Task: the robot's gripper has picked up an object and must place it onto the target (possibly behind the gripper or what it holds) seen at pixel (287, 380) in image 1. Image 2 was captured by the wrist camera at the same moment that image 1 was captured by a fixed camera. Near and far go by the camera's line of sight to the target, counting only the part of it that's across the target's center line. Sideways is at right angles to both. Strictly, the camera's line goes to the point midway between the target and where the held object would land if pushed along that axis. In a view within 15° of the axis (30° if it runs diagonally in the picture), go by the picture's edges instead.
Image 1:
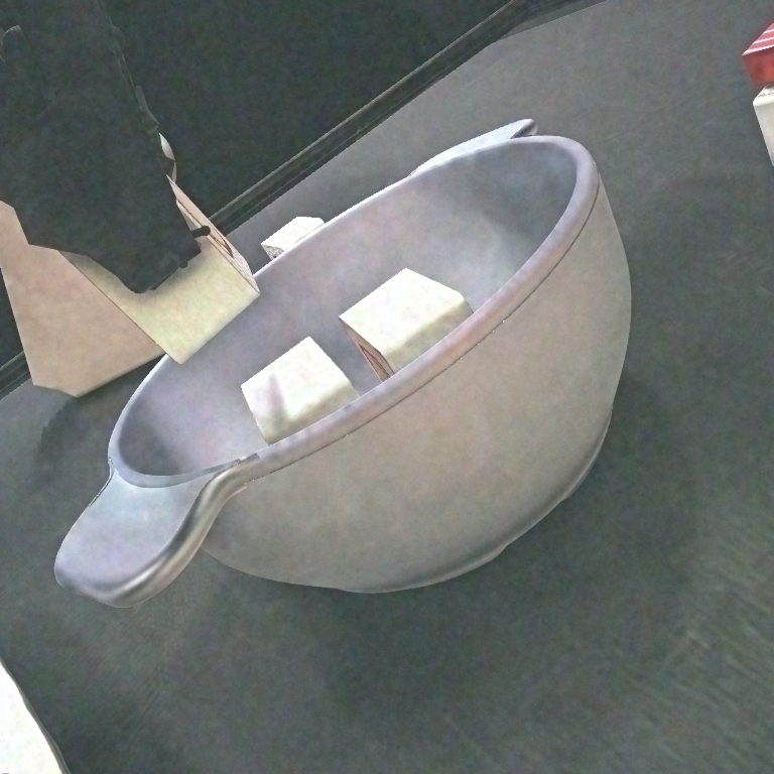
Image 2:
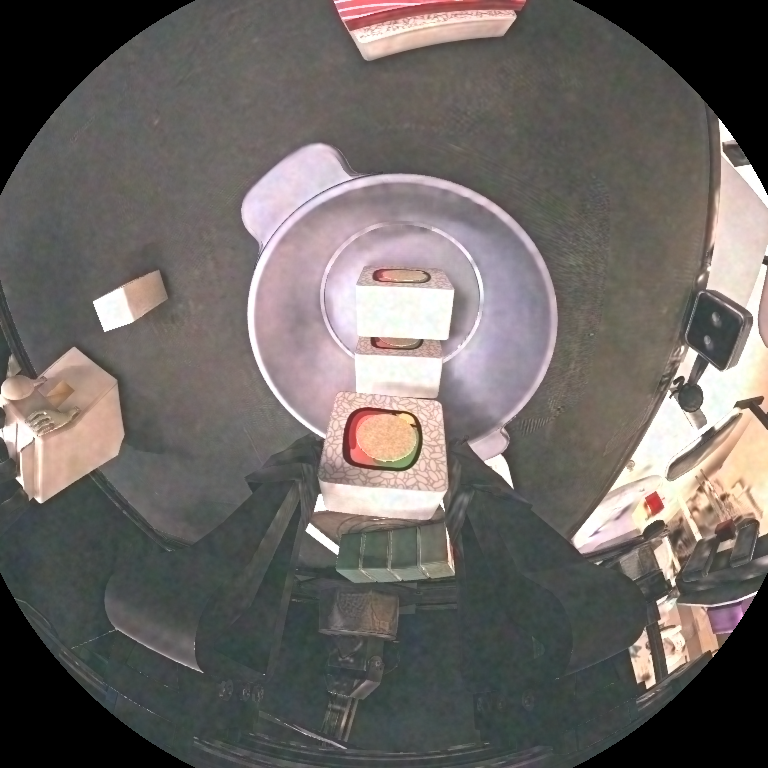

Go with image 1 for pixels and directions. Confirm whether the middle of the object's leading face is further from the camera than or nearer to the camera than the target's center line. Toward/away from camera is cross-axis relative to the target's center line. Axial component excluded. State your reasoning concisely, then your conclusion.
Image 1: leading end at (300, 332), target at (287, 380)
Image 2: leading end at (390, 367), target at (398, 377)
Let g be the gap along the axis, d the offset away from image 1's camera, and s the offset to the right in image 1
s ≈ 8.8 mm
In image 1 it looks 7.1 mm out along the axis: 0.94 g + 0.34 d - 0.01 s = 7.1
In image 2 it looks -3.3 mm across the axis (right is positive): -1.0 d + 0.03 s = -3.3
Solving: g = 6.4 mm, d = 3.6 mm
So: further
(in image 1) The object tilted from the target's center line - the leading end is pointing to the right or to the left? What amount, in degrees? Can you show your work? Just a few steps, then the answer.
Leading end at (300, 332)
30 mm back along its center line: (206, 231)
If it were straight, that would be at (220, 220)
The difference has a component of 17.5 px to the left
At about 4.77 px/mm, that's 17.5 / 4.77 = 3.7 mm
Its rear end leans asin(3.7 / 30) = 7° that way, so its leading end points to the right
So: right, 7°
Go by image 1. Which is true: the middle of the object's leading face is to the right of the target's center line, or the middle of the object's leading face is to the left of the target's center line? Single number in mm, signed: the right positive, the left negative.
8.8
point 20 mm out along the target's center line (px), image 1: (234, 310)
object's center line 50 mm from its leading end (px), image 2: (381, 480)
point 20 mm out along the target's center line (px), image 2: (398, 407)
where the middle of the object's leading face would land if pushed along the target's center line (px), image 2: (391, 359)
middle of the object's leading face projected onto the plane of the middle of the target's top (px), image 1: (315, 353)
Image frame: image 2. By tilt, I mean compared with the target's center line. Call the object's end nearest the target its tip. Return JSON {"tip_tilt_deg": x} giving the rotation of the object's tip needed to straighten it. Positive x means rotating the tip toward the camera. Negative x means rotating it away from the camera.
{"tip_tilt_deg": -7}
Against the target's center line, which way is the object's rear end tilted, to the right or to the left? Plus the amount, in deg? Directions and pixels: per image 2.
left, 1°
